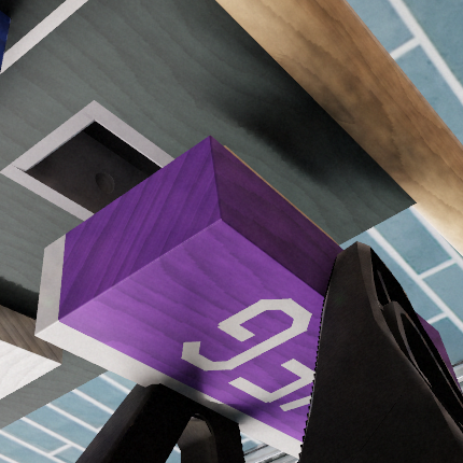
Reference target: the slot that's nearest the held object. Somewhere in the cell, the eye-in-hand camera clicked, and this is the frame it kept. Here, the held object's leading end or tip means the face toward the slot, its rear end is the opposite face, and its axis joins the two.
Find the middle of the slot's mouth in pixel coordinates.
[133, 195]

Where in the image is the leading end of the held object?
[252, 213]

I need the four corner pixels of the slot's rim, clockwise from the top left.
[27, 172], [95, 121], [228, 215], [164, 253]

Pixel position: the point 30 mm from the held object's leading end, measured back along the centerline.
[276, 343]

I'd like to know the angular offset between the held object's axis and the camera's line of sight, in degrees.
48°

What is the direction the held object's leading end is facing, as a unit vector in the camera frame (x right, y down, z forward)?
[-0.13, -0.67, 0.73]

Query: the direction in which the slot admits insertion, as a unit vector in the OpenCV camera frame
[-0.13, -0.70, 0.70]

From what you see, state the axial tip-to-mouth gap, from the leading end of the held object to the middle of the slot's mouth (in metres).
0.0145 m

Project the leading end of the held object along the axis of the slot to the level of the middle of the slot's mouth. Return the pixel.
[242, 162]

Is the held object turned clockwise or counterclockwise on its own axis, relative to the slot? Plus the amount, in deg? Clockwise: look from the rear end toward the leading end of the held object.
clockwise, 1°

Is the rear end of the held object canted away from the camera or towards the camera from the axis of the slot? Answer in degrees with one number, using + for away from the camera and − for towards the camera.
-3

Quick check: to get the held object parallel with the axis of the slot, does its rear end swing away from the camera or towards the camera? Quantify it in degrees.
away, 3°

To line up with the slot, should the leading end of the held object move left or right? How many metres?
left, 0.0246 m

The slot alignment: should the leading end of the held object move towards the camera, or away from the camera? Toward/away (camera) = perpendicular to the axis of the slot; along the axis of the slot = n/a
away

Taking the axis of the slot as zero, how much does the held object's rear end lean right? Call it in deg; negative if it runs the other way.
0
